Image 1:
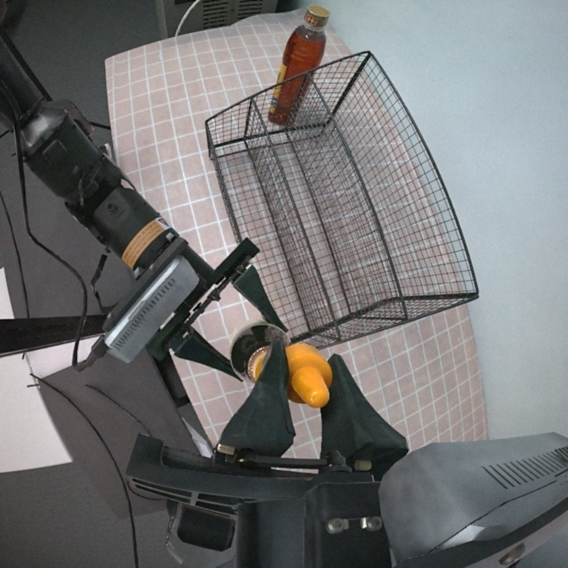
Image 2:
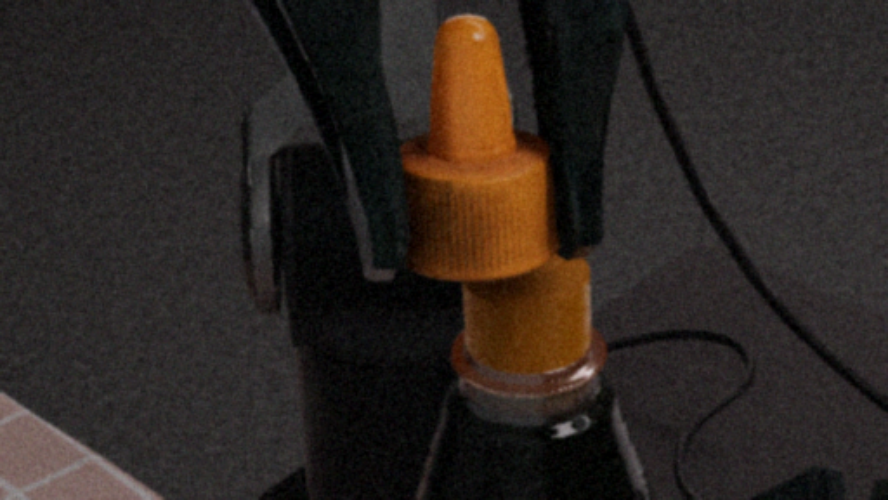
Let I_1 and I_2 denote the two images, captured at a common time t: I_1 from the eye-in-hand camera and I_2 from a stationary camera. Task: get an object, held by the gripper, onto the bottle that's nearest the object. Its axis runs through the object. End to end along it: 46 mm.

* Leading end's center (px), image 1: (299, 368)
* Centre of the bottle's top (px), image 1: (274, 374)
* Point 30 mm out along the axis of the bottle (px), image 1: (283, 386)
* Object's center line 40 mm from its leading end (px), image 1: (315, 395)
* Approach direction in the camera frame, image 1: [-0.19, 0.08, 0.98]
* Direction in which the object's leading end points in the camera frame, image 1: [-0.14, -0.04, 0.99]
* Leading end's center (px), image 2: (477, 248)
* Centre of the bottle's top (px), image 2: (525, 272)
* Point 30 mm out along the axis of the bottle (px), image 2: (522, 138)
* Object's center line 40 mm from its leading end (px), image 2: (467, 48)
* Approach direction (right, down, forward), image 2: [0.04, 0.86, 0.51]
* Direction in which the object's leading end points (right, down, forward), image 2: [0.05, 0.92, 0.40]
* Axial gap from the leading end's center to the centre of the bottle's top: 12.4 mm
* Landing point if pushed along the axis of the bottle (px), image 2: (479, 302)
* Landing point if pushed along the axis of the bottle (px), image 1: (294, 364)
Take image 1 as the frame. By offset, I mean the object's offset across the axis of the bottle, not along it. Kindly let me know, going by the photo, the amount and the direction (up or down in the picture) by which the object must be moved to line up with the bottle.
Down, 5.8 mm
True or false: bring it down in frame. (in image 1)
True
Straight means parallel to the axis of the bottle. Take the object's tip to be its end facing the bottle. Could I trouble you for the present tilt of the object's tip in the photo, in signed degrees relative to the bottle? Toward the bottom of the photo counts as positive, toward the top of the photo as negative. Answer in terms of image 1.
-7°
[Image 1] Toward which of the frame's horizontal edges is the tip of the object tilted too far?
Toward the top edge
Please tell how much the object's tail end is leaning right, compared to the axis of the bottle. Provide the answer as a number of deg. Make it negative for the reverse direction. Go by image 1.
-3
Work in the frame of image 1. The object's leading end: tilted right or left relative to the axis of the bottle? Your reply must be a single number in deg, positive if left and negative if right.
-3
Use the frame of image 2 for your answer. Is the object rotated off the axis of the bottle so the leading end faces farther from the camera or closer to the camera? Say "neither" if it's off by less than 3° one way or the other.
Closer
